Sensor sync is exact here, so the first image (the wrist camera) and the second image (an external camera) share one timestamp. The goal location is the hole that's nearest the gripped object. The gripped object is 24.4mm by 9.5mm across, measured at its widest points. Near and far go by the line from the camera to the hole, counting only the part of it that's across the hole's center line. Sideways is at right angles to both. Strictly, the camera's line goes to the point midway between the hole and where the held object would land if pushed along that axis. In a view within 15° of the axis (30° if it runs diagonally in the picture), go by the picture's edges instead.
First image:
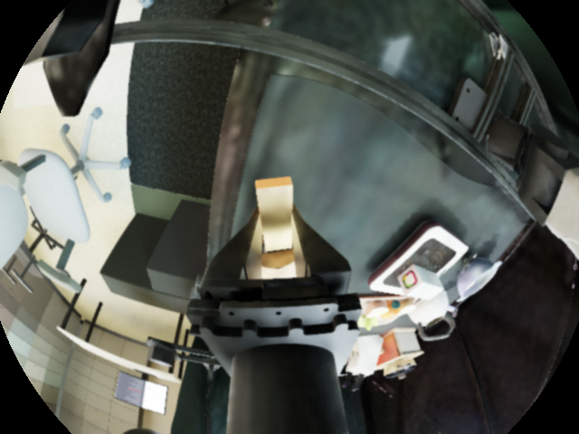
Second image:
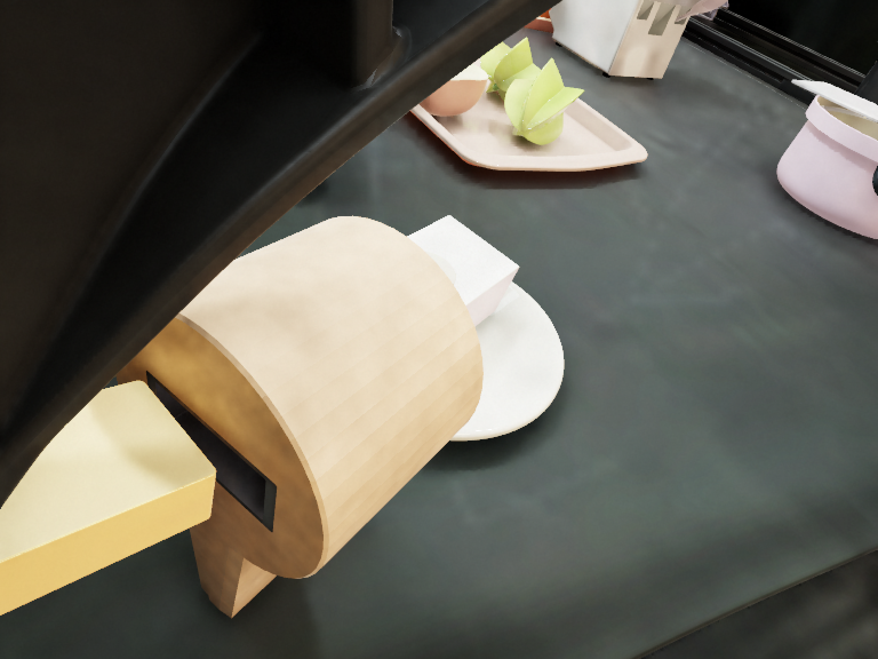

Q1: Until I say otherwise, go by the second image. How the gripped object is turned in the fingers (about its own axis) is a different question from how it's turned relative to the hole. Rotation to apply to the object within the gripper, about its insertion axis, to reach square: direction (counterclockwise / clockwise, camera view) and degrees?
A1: clockwise, 6°
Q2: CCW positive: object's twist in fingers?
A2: +6°
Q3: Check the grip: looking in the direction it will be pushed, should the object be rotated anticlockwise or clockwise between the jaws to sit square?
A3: It should be rotated clockwise between the jaws.
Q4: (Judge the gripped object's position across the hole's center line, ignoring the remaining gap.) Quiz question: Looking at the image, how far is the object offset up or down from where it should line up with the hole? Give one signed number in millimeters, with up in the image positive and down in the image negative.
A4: +4 mm
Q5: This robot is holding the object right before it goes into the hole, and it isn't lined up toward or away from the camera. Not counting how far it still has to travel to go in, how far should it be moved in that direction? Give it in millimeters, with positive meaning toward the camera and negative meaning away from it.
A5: -2 mm
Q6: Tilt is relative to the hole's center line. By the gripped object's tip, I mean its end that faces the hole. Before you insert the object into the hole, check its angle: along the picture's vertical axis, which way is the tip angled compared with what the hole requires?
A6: Down
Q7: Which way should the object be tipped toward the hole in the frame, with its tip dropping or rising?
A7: rising
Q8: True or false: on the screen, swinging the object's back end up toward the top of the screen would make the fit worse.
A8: True
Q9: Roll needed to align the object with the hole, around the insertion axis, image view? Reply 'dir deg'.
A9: cw 5
